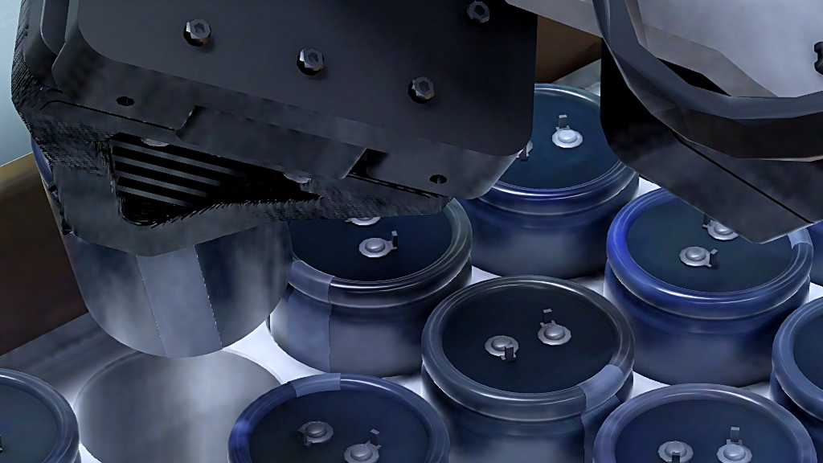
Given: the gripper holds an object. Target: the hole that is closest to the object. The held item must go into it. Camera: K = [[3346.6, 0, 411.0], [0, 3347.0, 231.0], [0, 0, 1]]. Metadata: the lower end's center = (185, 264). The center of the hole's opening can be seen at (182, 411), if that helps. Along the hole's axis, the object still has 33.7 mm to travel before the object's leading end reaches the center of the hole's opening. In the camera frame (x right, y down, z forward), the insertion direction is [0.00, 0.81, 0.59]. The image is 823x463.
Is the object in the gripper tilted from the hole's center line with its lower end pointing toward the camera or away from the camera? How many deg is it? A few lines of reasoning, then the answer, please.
If it were straight, the object would be seen about 54° from end-on
It's seen about 30° from end-on
Its tail end leans 54 - 30 = 24° toward the camera, so its lower end points away from the camera
Answer: 24 degrees away
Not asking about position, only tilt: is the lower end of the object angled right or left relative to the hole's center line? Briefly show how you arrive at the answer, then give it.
Lower end at (185, 264)
10 mm back along its center line: (178, 236)
If it were straight, that would be at (183, 218)
The difference has a component of 6.4 px left
At about 5.75 px/mm, that's 6.4 / 5.75 = 1.1 mm
Its tail end leans asin(1.1 / 10) = 6° that way, so its lower end points right
Answer: Right
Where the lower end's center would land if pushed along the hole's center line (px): (193, 412)
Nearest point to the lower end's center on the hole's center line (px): (174, 262)
